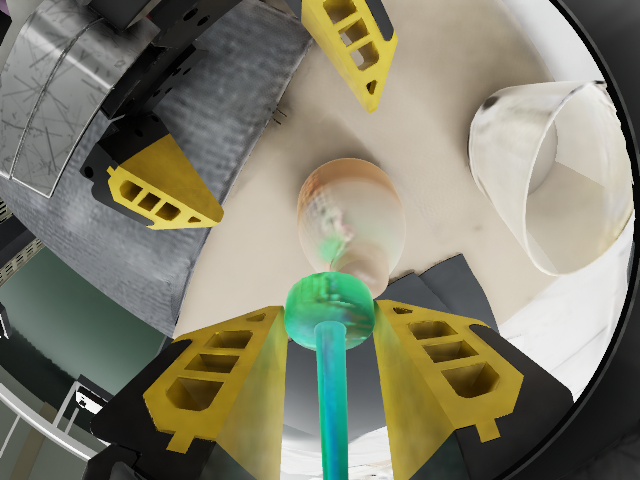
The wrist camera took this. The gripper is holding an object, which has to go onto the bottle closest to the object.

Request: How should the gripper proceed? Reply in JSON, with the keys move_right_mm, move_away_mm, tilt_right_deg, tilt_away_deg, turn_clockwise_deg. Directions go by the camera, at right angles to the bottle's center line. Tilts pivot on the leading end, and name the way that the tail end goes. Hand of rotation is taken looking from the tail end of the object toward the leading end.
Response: {"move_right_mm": 13.6, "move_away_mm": 7.8, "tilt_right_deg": 0, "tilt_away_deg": -4, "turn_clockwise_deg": 0}
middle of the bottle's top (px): [361, 282]
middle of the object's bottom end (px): [329, 302]
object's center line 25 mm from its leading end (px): [330, 361]
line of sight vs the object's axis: 47 degrees
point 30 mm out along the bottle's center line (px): [370, 334]
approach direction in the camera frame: [0.01, -0.51, 0.86]
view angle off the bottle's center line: 40 degrees
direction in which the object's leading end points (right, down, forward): [0.01, -0.57, 0.82]
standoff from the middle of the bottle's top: 19.4 mm
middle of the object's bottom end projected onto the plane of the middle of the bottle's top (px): [328, 271]
